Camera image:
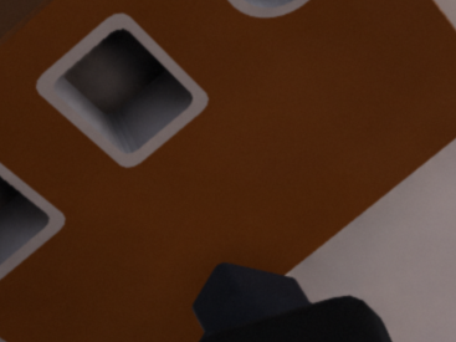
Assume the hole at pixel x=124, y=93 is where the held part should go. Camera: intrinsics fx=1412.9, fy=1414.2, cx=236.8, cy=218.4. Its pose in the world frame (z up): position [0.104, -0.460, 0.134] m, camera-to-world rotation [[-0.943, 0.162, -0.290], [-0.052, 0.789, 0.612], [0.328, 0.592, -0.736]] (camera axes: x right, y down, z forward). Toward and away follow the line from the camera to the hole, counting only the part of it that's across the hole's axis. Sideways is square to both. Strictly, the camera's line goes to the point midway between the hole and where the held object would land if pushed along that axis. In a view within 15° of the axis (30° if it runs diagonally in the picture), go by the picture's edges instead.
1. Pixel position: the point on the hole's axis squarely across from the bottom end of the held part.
[192, 227]
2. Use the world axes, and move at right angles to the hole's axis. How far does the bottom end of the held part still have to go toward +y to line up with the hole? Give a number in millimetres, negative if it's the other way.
-8.4
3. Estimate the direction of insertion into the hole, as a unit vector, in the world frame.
[0.00, 0.00, -1.00]
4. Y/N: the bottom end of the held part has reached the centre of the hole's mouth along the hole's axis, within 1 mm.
no
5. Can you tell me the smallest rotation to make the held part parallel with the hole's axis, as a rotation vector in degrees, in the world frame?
[0, 2, 0]
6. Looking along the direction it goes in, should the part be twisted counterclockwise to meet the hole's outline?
No.
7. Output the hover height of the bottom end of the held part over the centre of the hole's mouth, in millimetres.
20.4 mm
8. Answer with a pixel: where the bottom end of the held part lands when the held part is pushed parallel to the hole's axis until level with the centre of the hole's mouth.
[174, 160]
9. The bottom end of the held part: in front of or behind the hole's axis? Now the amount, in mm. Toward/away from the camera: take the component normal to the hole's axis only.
behind, 9.7 mm
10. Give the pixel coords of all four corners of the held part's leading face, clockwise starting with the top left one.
[218, 260], [299, 279], [269, 327], [188, 311]
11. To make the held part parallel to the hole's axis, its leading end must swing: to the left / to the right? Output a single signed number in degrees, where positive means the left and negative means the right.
-1.8
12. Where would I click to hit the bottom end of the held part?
[244, 295]
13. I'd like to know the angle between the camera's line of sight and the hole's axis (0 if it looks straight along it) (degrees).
36.0°
